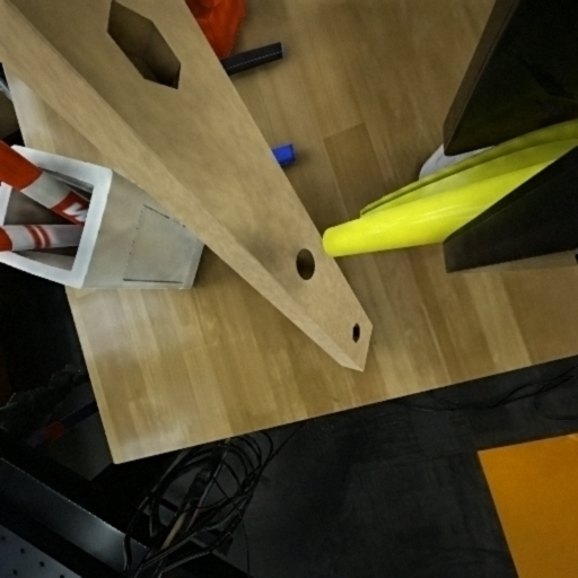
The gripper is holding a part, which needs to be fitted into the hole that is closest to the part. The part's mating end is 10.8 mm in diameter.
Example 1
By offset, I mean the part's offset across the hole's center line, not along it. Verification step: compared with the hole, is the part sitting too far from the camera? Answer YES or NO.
NO
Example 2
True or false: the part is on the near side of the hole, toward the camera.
True
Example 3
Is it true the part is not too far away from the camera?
Yes
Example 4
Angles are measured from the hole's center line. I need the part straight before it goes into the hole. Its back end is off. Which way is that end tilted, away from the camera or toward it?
Toward the camera.
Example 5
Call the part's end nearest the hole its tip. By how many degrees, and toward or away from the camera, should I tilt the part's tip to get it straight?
9 degrees, toward the camera.
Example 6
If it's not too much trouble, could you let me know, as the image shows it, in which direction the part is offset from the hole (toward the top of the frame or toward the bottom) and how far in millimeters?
Toward the top of the frame, 7.0 mm
